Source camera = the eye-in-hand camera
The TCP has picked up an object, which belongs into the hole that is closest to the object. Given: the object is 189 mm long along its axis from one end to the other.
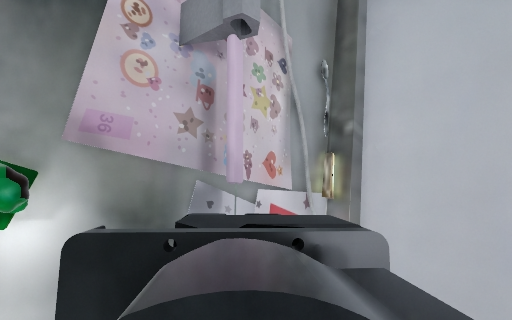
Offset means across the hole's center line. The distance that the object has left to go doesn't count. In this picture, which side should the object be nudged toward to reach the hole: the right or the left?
It should be nudged toward the right.

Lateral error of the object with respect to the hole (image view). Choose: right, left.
Left

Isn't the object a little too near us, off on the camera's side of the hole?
No

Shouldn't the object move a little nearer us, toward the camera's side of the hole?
Yes

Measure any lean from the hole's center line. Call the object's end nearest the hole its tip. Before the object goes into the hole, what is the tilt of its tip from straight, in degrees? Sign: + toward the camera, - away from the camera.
-2°
